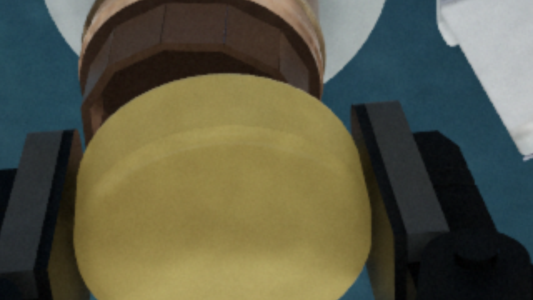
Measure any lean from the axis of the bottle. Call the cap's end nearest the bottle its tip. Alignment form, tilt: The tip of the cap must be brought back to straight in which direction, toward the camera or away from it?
The tip must be brought back 2.3° toward the camera.
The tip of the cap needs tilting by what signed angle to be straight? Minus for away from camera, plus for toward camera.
+2.3°
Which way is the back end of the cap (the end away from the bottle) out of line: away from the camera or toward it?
Toward it
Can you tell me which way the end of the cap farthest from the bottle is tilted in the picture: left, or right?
Right
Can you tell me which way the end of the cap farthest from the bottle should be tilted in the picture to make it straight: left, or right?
Left
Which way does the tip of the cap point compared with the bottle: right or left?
Left
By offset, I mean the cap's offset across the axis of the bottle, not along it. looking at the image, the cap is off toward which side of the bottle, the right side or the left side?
the right side
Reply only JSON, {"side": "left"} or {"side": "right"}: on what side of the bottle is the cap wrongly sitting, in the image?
{"side": "right"}
